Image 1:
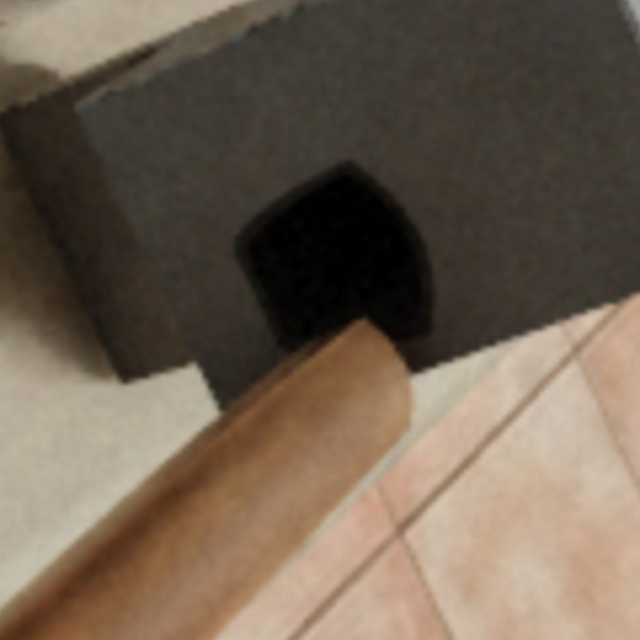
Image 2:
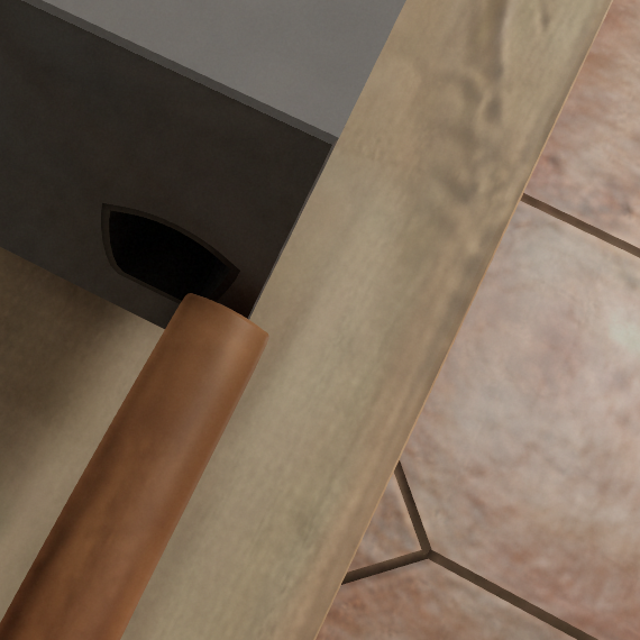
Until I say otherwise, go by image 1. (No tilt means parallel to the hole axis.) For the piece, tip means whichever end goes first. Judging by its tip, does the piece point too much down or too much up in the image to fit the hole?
up
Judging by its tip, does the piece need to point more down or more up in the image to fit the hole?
down
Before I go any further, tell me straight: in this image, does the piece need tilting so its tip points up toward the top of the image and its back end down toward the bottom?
No
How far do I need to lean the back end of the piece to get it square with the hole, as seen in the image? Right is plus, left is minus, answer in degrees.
10.8°
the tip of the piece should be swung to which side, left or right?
left
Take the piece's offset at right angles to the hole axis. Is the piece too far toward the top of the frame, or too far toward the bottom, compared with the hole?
Too far toward the bottom
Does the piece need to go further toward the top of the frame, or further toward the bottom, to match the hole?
Further toward the top
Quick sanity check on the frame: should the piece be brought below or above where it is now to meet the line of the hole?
Above
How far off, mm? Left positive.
-3.1 mm
